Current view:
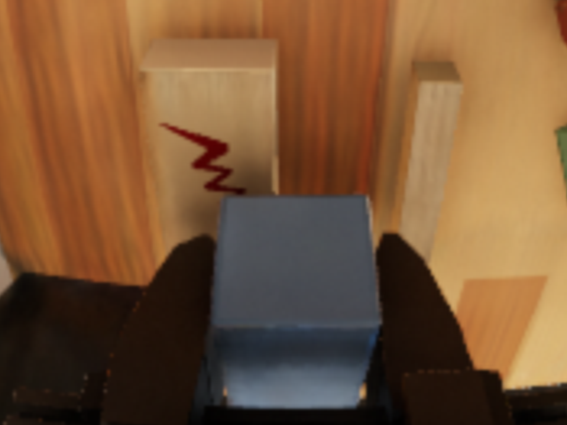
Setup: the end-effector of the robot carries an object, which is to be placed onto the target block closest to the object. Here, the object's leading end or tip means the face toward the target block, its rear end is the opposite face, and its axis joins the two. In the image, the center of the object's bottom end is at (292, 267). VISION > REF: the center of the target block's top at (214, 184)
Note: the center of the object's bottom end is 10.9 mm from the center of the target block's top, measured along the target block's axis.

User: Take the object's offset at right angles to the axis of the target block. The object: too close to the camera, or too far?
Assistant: Too far
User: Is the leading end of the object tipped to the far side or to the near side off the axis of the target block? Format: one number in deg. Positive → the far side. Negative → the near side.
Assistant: -14
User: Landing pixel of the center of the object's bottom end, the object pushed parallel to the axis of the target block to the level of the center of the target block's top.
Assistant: (292, 235)
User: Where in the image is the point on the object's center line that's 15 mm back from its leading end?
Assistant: (292, 326)
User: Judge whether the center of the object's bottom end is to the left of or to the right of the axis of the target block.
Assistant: right
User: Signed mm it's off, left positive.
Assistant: -19 mm
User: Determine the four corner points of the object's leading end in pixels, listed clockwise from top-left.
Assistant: (216, 190), (370, 191), (348, 321), (236, 321)
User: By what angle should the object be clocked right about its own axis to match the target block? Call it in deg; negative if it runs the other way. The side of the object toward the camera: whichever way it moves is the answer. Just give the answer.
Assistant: 0
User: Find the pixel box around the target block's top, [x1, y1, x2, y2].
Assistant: [137, 68, 278, 276]
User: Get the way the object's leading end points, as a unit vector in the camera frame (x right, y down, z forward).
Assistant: [0.00, -0.66, 0.75]
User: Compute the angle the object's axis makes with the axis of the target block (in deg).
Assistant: 14
